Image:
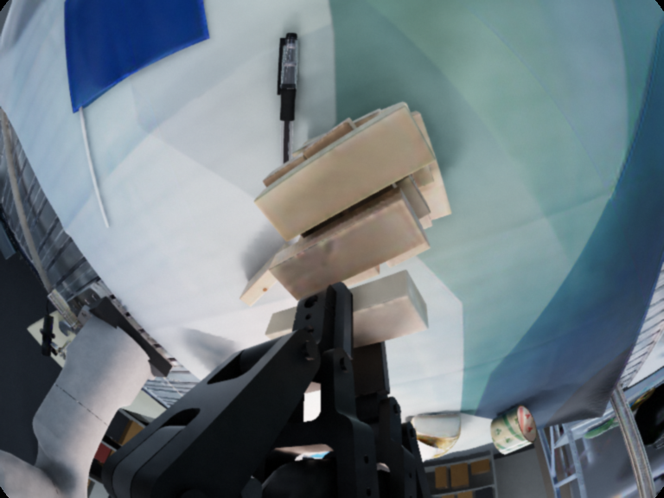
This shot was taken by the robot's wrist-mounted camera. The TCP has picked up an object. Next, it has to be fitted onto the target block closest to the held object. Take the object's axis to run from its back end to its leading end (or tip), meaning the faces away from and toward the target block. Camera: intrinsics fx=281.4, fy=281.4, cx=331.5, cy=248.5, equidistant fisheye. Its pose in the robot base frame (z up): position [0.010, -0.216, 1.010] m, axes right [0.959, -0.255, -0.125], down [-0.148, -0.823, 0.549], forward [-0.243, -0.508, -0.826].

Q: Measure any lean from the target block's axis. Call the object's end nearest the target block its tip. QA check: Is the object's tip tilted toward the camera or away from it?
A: The tip is tilted 5° toward the camera.
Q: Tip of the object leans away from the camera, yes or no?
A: No
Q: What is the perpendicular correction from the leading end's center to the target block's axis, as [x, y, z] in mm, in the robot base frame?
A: [3.6, 23.5, 0.0]
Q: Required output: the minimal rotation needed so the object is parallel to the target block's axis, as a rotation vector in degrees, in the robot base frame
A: [-4, 3, 0]
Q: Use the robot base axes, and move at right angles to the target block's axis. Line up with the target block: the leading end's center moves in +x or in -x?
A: +x
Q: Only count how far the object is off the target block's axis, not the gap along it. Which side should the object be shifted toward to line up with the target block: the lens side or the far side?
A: the lens side
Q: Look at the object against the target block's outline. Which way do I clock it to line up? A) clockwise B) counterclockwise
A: B
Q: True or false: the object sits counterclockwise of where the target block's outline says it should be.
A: False.
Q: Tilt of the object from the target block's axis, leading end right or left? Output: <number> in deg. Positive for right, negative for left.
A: 2
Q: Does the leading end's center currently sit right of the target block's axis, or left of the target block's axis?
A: right
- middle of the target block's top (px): [342, 257]
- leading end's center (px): [344, 310]
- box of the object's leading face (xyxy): [272, 268, 427, 338]
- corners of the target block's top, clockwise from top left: [266, 269], [402, 196], [428, 242], [297, 302]
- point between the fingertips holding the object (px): [345, 325]
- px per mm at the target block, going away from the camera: 1.8
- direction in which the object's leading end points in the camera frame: [0.16, -0.61, 0.78]
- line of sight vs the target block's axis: 36 deg
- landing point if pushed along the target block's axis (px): [346, 295]
